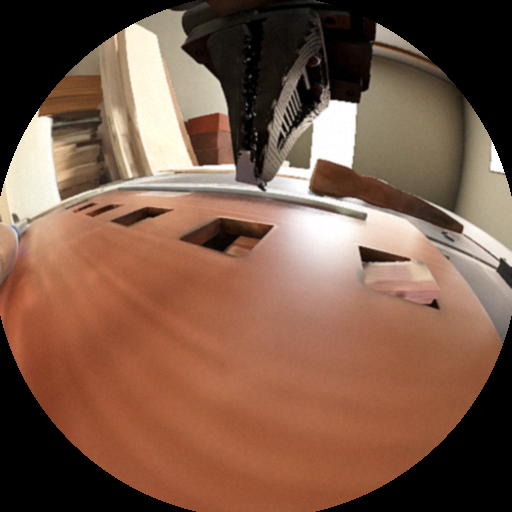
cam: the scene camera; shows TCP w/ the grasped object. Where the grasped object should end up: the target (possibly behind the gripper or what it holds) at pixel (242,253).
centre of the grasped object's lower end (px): (251, 184)
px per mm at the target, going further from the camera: 1.1
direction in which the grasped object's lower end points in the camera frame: [-0.13, 0.94, 0.32]
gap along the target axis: 29.9 mm
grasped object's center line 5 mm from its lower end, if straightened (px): (252, 172)
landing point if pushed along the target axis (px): (249, 247)
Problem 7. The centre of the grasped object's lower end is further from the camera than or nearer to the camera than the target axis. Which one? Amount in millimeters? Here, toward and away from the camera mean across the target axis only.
further, 6.9 mm
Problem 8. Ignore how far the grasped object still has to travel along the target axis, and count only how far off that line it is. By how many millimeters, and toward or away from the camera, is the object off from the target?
6.9 mm away from the camera.
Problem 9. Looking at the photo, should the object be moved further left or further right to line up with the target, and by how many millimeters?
Further left, 3.3 mm
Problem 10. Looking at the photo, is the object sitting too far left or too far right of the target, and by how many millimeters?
Too far right, 3.3 mm
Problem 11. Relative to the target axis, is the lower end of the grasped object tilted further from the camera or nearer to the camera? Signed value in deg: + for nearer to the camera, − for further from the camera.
10
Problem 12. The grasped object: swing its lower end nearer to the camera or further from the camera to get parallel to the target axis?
further
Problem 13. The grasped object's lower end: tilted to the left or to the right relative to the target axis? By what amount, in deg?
left, 5 degrees
